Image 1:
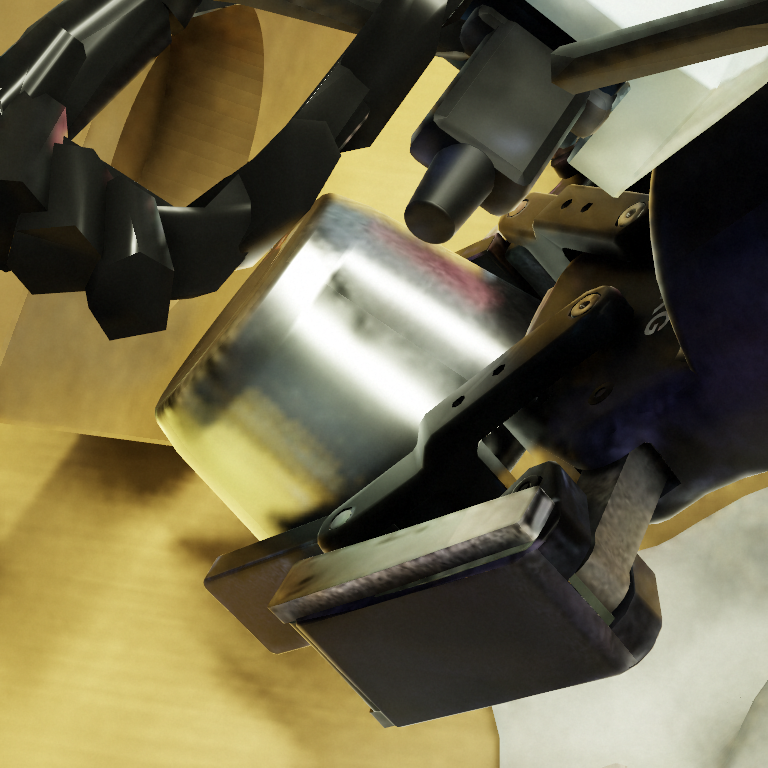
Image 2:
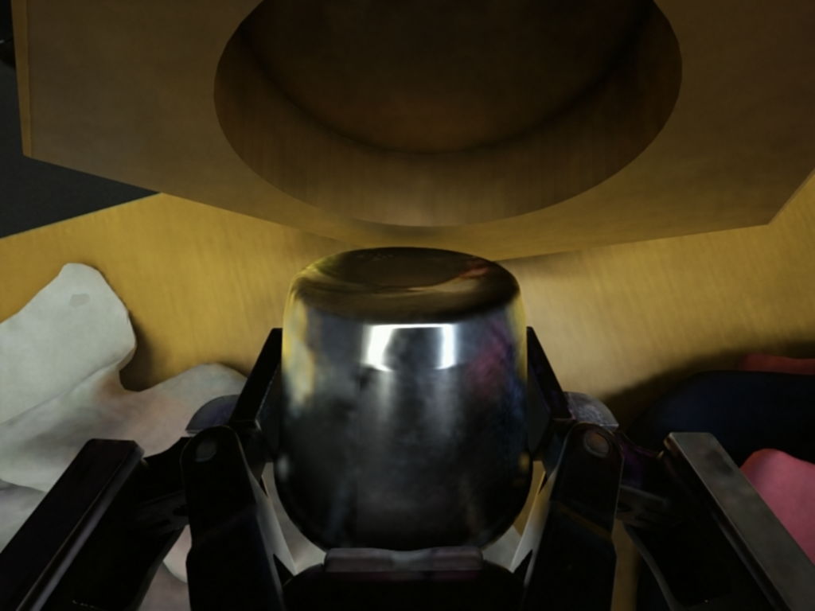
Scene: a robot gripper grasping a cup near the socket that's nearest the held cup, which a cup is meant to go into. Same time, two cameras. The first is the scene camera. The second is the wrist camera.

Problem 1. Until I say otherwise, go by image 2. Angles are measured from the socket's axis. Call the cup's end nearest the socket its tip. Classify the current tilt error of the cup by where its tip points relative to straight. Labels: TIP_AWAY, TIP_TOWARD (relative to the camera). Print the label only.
TIP_TOWARD
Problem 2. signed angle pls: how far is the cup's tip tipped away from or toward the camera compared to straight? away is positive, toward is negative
-28°
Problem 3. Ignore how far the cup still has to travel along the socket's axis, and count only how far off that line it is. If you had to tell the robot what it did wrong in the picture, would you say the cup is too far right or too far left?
I'd say it's too far left.
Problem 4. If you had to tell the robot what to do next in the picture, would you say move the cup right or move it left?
I'd say move it right.
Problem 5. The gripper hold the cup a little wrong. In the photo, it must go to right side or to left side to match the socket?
Right side
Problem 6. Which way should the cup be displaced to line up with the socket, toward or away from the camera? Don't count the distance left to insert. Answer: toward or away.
toward
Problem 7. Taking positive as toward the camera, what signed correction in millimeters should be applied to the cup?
+25.6 mm
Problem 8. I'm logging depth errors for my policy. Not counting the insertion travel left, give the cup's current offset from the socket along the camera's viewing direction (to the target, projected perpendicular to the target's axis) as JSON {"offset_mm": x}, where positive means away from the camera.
{"offset_mm": 25.6}
